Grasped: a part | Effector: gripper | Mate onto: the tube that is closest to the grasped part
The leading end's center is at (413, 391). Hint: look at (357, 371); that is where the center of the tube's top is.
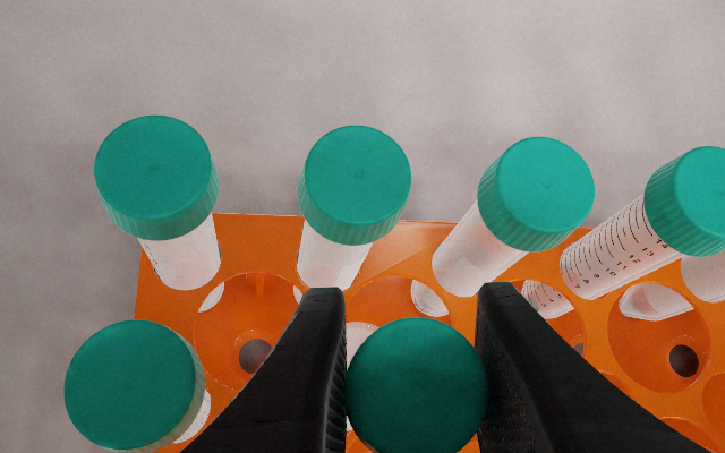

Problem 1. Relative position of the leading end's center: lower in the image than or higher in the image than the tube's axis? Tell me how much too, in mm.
lower, 4.0 mm

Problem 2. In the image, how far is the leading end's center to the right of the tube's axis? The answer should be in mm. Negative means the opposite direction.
7.5

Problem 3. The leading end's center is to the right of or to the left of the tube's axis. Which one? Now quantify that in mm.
right, 7.5 mm

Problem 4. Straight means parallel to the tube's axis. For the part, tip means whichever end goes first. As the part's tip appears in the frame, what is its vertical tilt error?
Tip tilted up

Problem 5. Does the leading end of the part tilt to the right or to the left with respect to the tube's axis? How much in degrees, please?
right, 8°

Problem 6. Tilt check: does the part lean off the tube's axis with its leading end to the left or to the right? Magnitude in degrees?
right, 8°

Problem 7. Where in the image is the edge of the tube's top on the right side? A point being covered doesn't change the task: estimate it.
(406, 372)

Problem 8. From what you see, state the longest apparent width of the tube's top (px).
102 px

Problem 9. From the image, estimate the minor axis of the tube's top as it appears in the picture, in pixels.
97 px

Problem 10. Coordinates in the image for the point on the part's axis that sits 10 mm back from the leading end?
(417, 388)

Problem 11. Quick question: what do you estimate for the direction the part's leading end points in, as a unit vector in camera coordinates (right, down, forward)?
[-0.02, 0.32, 0.95]

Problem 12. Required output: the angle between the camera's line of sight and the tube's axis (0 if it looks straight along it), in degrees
9°

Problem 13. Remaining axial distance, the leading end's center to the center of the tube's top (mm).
Can't tell exactly from nearly end-on: roughly 7 to 20 mm. A look from the side would help.

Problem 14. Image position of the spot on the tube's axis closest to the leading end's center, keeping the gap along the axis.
(365, 363)

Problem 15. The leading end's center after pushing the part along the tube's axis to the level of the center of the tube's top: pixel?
(401, 397)

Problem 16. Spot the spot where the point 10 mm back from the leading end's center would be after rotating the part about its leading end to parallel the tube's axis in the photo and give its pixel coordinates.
(427, 385)
